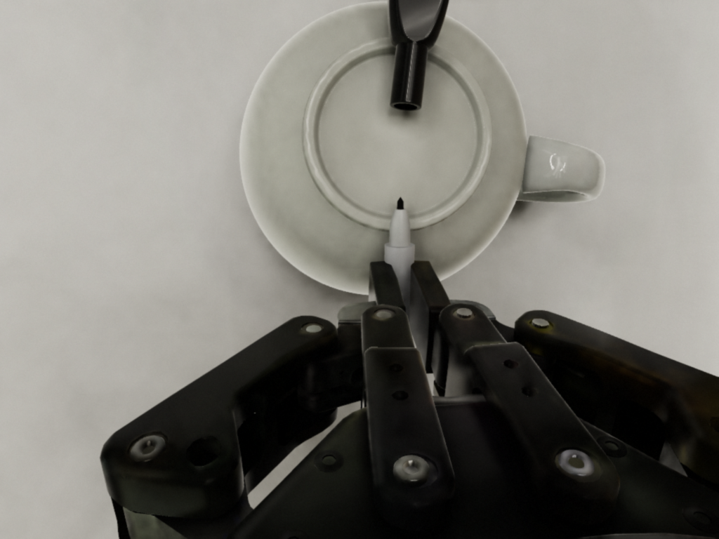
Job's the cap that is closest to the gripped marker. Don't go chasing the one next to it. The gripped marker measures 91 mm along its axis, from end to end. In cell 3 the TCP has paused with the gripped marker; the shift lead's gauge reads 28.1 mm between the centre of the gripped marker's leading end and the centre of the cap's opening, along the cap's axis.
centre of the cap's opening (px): (405, 106)
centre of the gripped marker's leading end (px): (400, 196)
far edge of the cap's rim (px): (405, 109)
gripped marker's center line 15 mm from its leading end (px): (399, 241)
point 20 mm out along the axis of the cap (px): (398, 169)
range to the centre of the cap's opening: 16.9 cm
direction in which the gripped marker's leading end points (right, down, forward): [0.00, -0.97, -0.26]
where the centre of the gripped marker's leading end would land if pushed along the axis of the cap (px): (410, 109)

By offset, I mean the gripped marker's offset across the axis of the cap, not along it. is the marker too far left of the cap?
no

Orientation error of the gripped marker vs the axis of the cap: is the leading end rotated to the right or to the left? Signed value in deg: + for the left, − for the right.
+5.6

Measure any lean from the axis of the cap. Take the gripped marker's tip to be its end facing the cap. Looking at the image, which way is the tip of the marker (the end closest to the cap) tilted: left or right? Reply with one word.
left

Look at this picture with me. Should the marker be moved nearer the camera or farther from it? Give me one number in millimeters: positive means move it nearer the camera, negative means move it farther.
+2.9 mm

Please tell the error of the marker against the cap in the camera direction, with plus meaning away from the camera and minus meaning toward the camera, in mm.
+2.9 mm

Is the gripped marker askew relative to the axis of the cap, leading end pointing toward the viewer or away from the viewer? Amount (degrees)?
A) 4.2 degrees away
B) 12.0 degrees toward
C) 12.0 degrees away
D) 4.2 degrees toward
B

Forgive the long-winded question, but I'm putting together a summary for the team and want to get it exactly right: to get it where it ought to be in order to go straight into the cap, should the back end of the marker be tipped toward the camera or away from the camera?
Toward
